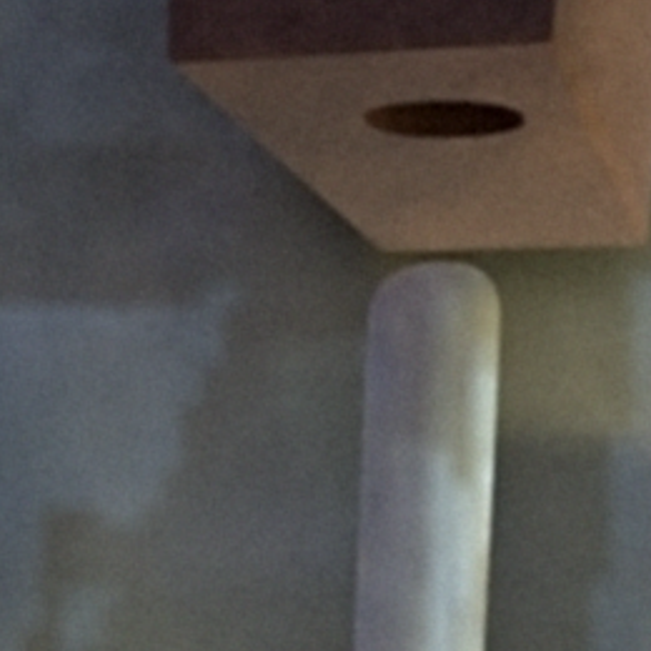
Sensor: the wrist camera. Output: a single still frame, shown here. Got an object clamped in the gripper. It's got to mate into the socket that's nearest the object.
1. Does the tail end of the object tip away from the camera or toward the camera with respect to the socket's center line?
toward

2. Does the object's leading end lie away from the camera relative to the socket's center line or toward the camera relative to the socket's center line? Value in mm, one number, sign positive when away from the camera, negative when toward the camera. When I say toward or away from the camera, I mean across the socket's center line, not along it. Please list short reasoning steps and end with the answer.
Leading end at (436, 268), socket at (443, 119)
Gap along the axis ≈ 10.5 mm
Pushed straight in, it lands at (448, 127)
Its miss has a component of 7.7 px away from the camera
Scale that way ≈ 3.34 px/mm
Offset = 7.7 / 3.34 = 2.3 mm
Final answer: 2.3

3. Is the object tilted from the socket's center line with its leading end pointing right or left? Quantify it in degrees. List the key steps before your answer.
Leading end at (436, 268)
20 mm back along its center line: (426, 513)
If it were straight, that would be at (415, 518)
The difference has a component of 10.6 px right
At about 11.47 px/mm, that's 10.6 / 11.47 = 0.9 mm
Its tail end leans asin(0.9 / 20) = 3° that way, so its leading end points left
Final answer: left, 3°
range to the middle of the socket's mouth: 17.0 cm
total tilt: 10°
